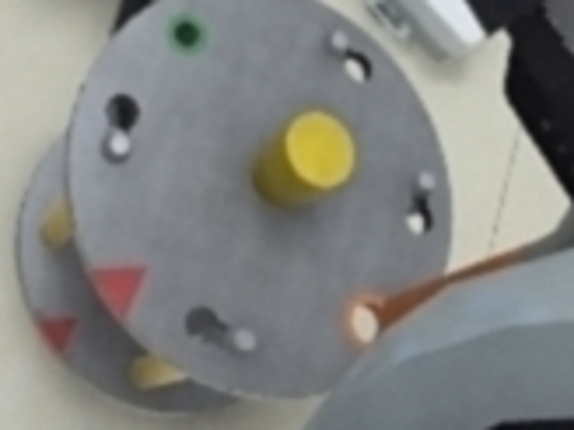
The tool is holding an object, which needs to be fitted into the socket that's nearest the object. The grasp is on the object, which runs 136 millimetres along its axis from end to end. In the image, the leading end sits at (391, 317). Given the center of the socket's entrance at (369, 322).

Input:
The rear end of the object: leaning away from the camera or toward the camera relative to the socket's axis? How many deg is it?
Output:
0 degrees
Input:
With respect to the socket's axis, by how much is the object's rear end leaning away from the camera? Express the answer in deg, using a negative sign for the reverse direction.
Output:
0
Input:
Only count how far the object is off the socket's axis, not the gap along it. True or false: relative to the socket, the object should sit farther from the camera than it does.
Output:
True
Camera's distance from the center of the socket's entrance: 26.7 cm
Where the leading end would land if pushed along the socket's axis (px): (358, 326)
